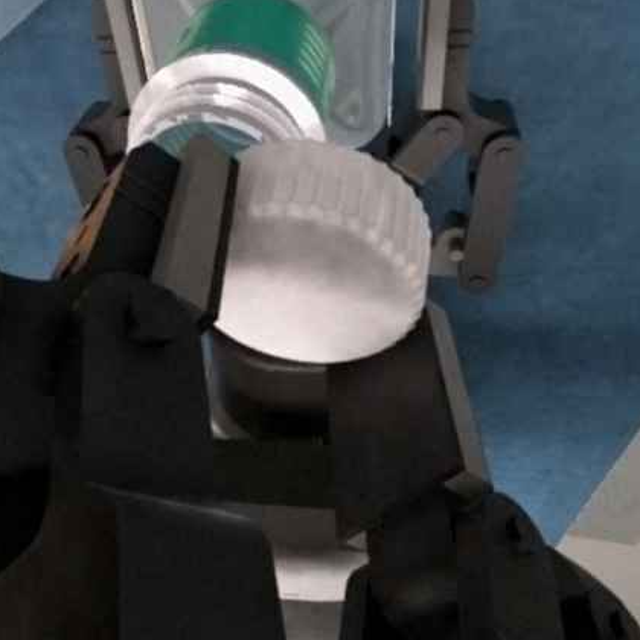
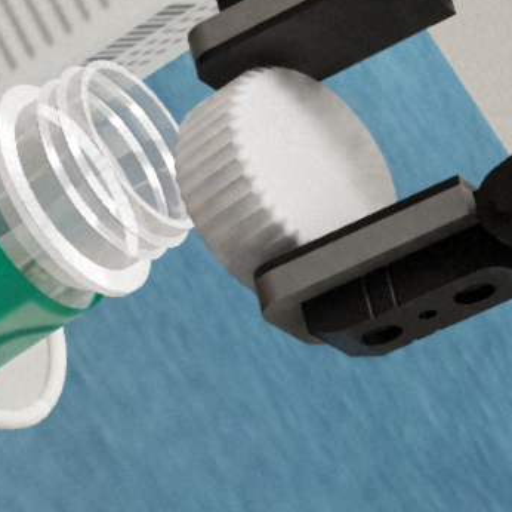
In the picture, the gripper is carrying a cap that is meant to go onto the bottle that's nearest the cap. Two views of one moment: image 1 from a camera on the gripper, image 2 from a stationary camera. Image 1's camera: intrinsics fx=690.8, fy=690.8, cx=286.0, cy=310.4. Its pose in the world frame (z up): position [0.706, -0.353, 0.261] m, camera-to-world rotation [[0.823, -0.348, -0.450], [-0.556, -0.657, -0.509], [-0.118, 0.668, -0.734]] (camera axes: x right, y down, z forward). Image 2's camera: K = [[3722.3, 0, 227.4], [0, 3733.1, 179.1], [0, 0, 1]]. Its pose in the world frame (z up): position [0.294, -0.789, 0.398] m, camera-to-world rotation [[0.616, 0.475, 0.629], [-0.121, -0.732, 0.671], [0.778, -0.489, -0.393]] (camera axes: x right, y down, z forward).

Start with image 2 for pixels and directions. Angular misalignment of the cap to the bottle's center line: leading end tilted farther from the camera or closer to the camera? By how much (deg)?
Farther, 11°
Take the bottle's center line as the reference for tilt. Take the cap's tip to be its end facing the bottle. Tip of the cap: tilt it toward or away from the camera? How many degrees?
Toward, 11°
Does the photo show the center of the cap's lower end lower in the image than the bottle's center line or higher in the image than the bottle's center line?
Lower
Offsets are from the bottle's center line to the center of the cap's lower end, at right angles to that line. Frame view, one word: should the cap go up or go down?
up
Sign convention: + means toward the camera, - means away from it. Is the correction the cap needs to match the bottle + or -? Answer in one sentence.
The correction is +.
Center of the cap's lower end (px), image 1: [312, 229]
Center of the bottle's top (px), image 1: [212, 194]
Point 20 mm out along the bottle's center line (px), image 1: [185, 267]
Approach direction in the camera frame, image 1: [0.12, -0.67, 0.73]
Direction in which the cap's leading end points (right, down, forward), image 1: [0.18, -0.79, 0.59]
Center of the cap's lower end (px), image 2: [258, 205]
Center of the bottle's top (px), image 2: [143, 143]
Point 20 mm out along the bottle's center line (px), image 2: [243, 79]
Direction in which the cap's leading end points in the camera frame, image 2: [-0.68, 0.47, 0.56]
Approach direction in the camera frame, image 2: [-0.78, 0.49, 0.39]
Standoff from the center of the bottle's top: 9 mm
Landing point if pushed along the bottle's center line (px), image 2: [212, 234]
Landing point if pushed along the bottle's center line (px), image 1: [317, 197]
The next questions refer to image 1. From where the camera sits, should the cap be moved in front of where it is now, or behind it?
behind
